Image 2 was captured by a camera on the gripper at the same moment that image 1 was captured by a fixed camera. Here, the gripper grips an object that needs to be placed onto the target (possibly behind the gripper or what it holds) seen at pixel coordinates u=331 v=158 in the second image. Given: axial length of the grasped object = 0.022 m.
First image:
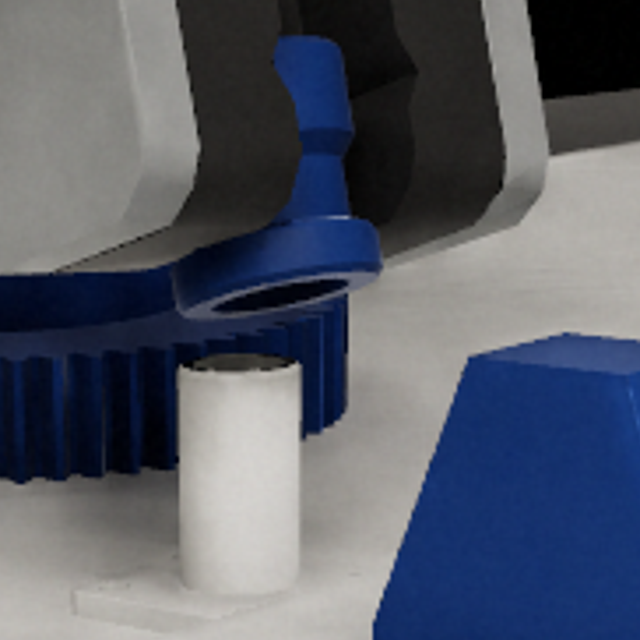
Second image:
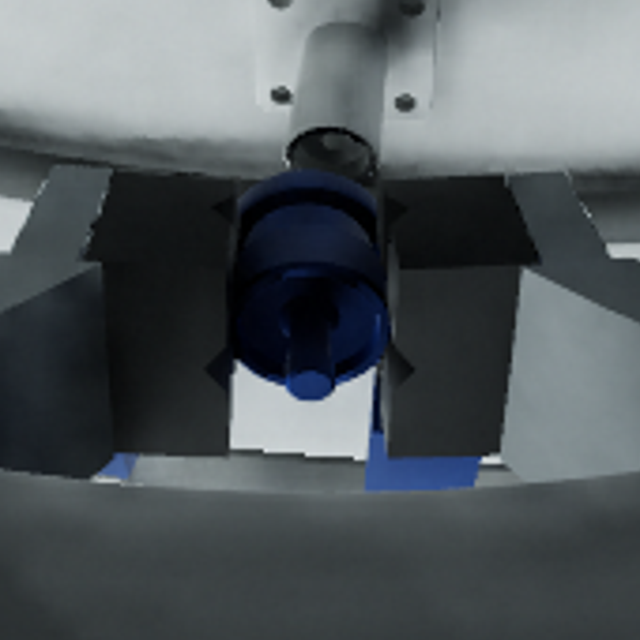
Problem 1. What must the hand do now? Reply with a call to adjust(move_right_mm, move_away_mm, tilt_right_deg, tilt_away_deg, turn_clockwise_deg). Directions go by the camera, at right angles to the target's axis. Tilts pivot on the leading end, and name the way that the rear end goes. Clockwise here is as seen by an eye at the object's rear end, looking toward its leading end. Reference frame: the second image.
adjust(1.1, -5.1, -5, 18, 0)

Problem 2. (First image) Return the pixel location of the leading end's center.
(280,296)

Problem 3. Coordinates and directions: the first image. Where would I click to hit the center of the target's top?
(239,363)

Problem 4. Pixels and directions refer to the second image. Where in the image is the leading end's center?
(306,234)

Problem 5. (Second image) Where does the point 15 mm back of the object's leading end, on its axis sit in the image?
(309,333)

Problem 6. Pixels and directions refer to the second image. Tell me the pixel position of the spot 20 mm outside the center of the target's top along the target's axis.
(306,339)

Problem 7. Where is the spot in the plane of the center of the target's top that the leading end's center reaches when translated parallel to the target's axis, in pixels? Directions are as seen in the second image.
(312,194)

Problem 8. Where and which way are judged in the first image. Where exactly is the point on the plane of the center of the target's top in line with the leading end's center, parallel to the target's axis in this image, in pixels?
(280,373)

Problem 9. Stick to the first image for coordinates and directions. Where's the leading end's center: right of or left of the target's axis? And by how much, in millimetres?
2.8 mm right

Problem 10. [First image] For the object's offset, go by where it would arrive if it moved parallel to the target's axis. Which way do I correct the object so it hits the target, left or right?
left

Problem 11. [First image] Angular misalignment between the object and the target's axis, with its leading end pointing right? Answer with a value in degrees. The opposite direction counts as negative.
9

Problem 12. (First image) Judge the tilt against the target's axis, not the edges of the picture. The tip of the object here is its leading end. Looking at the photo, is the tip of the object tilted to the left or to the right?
To the right.
